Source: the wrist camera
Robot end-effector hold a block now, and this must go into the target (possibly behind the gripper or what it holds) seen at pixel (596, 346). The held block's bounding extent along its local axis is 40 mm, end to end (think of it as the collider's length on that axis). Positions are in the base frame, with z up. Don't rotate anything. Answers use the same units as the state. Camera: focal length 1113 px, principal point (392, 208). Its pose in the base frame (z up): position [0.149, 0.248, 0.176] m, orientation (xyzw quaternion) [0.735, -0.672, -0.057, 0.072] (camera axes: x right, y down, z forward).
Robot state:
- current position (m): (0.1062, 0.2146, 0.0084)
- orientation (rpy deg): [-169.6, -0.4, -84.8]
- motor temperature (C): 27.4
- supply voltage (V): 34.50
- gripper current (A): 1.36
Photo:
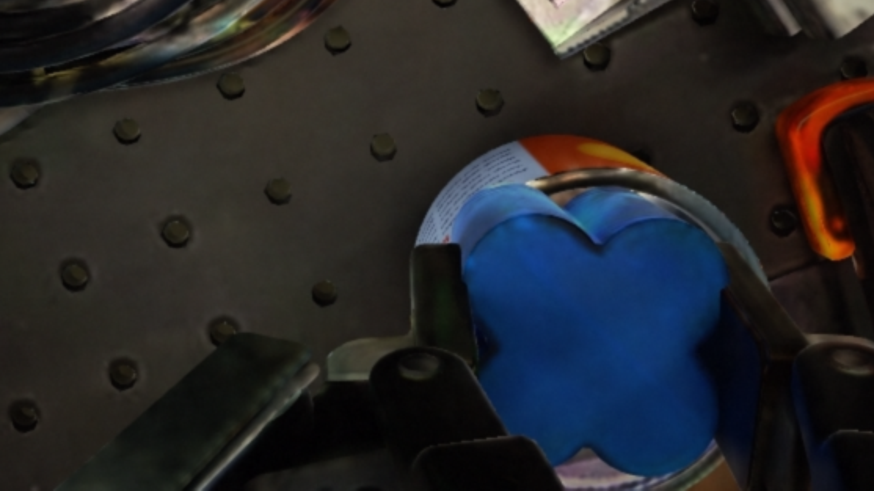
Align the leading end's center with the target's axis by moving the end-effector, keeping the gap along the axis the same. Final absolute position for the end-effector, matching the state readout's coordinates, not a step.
(0.0955, 0.2054, 0.0084)
